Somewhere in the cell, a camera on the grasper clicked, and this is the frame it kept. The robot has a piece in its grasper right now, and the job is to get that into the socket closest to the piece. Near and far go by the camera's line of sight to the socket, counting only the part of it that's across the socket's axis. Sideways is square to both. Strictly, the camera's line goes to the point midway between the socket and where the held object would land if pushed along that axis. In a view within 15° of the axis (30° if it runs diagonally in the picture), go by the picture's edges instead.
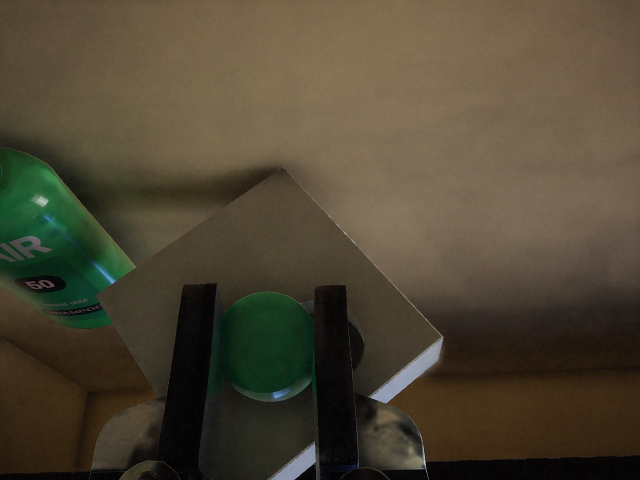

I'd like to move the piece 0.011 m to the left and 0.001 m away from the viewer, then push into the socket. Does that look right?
Not yet. That move goes the wrong way. Tilt the piece's tail end 9° away from the viewer, pivoting on its leading end. Move the piece 0.011 m to the right and 0.001 m away from the viewer. Then guide it straight in.
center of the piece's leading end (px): (271, 351)
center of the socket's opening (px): (316, 342)
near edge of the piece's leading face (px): (291, 398)
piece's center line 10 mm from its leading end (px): (267, 343)
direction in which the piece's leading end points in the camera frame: [0.02, 0.35, 0.94]
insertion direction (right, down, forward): [0.10, 0.47, 0.88]
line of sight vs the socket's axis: 19°
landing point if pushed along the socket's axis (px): (279, 365)
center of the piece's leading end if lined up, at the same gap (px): (311, 327)
